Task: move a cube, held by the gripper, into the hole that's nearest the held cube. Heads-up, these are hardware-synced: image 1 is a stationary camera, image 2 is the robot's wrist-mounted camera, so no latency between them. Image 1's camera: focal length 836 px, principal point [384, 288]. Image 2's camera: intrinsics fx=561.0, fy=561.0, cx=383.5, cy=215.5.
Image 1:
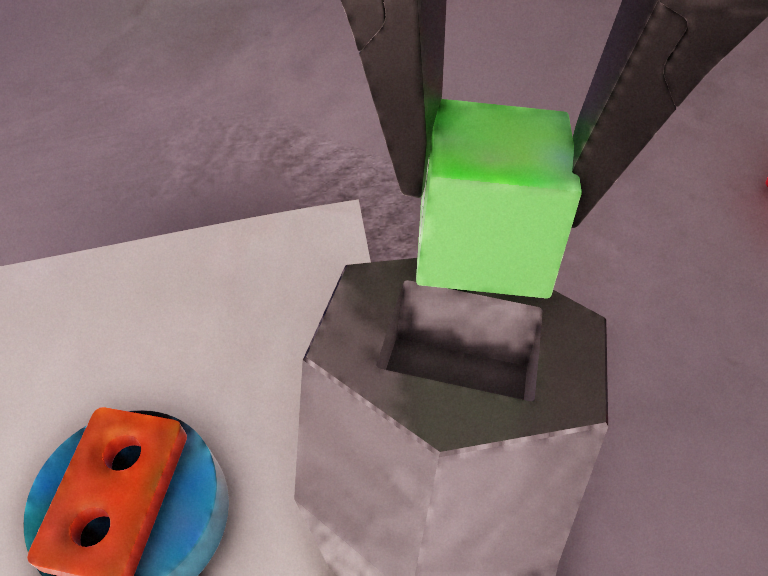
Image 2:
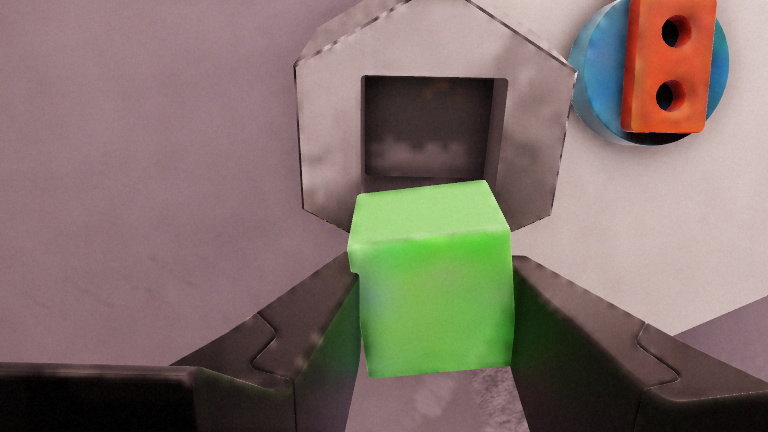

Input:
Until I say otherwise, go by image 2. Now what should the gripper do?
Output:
Tilt the cube's tail end 8° away from the camera, pivoting on its leading end. Turn it 8° clockwise, as seen from its tail end. Move the cube 2.9 mm right and 19.4 mm towards the camera. Then guide it straight in.
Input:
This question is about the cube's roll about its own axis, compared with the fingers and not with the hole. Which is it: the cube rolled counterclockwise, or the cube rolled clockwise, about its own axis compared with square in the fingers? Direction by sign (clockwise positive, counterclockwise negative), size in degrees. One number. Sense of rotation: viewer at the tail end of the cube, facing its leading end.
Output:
-8
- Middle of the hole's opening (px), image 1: [464, 335]
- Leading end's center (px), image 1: [482, 249]
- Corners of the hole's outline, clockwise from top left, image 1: [404, 279], [543, 308], [534, 402], [374, 367]
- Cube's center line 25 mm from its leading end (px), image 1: [502, 150]
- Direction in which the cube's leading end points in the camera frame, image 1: [-0.07, 0.72, 0.69]
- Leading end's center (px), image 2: [427, 244]
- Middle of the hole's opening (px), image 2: [430, 145]
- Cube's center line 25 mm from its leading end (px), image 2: [434, 302]
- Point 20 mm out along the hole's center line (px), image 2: [436, 187]
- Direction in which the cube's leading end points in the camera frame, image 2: [0.02, -0.36, 0.93]
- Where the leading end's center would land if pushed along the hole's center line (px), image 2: [425, 225]
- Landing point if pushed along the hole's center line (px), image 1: [475, 281]
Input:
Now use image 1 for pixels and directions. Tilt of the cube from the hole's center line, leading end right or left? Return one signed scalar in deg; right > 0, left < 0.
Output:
0
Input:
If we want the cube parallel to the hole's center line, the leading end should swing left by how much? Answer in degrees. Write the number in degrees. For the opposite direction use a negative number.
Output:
0
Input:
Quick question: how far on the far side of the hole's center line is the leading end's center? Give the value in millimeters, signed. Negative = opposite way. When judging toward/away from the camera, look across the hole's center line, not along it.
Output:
19.6
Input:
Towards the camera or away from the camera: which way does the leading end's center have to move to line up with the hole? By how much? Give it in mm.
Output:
Towards, 19.6 mm
